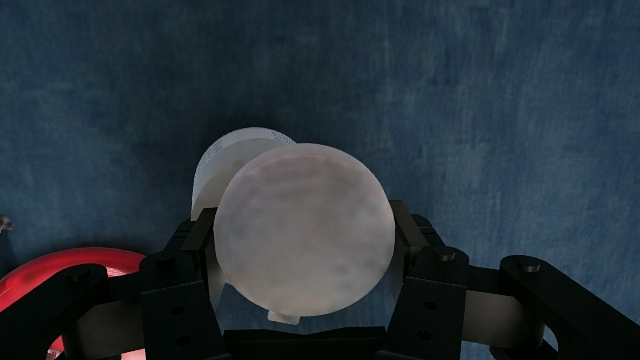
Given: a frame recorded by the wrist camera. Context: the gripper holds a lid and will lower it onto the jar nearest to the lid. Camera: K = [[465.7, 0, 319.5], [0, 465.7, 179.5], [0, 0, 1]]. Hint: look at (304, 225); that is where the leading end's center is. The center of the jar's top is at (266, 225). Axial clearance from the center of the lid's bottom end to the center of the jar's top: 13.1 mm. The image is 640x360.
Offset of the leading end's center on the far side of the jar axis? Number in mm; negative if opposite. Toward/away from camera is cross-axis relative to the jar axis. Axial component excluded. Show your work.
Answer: Leading end at (304, 225), jar at (266, 225)
Gap along the axis ≈ 13.1 mm
Pushed straight on, it lands at (297, 209)
Its miss has a component of 4.5 px to the near side
Scale that way ≈ 2.77 px/mm
Offset = 4.5 / 2.77 = 1.6 mm
Final answer: -1.6
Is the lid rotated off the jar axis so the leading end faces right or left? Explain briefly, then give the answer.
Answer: Leading end at (304, 225)
10 mm back along its center line: (305, 240)
If it were straight, that would be at (311, 239)
The difference has a component of 6.6 px left
At about 3.53 px/mm, that's 6.6 / 3.53 = 1.9 mm
Its tail end leans asin(1.9 / 10) = 11° that way, so its leading end points right
Final answer: right
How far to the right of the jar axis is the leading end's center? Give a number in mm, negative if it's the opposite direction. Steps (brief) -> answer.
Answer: Leading end at (304, 225), jar at (266, 225)
Gap along the axis ≈ 13.1 mm
Pushed straight on, it lands at (297, 209)
Its miss has a component of 35.0 px right
Scale that way ≈ 3.06 px/mm
Offset = 35.0 / 3.06 = 11.4 mm
Final answer: 11.4
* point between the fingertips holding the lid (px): (305, 232)
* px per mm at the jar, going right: 3.1
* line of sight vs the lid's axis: 26 deg
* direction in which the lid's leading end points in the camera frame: [-0.03, -0.35, 0.94]
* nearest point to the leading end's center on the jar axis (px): (271, 243)
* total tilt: 11 deg
